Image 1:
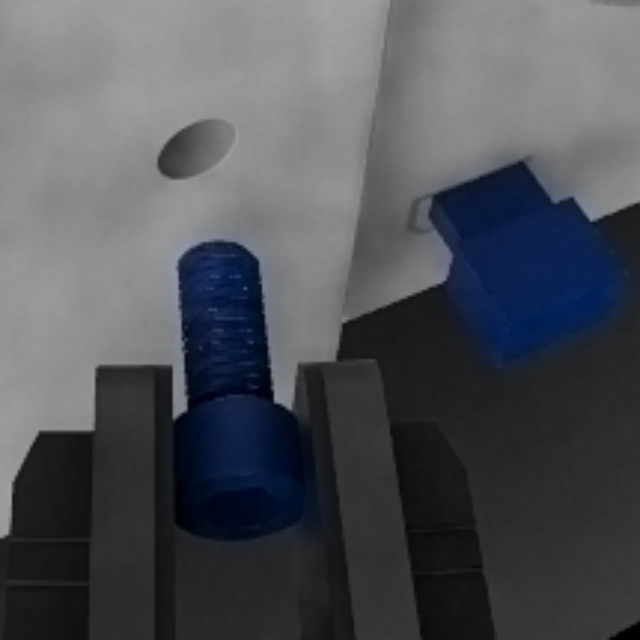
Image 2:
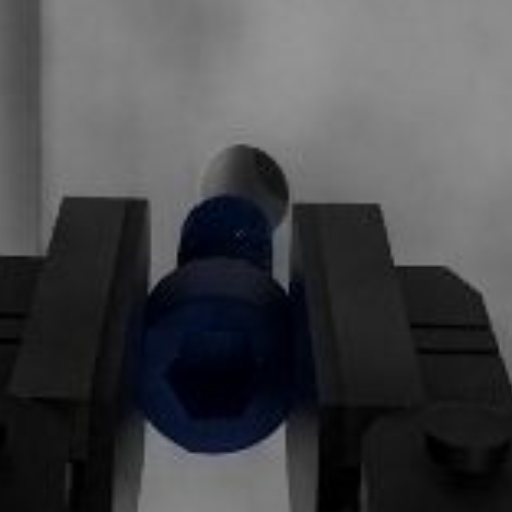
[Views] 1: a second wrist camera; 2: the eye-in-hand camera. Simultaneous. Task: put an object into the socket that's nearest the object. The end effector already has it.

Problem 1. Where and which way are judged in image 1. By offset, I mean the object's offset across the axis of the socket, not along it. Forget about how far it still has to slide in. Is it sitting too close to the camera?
Yes

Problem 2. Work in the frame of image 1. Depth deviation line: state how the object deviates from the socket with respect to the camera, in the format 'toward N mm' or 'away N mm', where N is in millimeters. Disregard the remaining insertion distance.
toward 1.5 mm

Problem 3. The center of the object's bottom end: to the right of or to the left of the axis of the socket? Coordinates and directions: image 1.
left

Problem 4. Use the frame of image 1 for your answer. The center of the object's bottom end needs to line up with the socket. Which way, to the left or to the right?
right

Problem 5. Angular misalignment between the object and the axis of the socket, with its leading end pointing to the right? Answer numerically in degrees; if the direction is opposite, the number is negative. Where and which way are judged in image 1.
18

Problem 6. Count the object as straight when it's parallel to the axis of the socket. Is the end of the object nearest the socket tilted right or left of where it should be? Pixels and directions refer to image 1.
right

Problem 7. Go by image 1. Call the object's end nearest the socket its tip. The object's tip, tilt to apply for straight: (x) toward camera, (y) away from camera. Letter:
x

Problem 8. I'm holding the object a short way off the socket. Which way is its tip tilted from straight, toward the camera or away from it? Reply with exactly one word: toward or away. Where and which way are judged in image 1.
away
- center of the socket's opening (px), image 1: [197, 150]
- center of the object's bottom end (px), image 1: [218, 265]
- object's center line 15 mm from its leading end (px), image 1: [229, 389]
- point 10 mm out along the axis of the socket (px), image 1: [238, 219]
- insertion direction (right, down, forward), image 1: [-0.41, -0.77, 0.48]
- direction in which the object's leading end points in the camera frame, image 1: [-0.06, -0.79, 0.61]
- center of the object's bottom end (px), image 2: [226, 238]
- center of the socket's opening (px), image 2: [243, 192]
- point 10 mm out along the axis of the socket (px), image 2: [202, 217]
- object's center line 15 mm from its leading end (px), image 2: [221, 306]
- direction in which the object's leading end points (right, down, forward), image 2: [0.03, -0.16, 0.99]
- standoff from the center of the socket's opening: 14.4 mm
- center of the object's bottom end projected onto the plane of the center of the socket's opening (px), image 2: [285, 199]
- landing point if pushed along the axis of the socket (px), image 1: [160, 162]
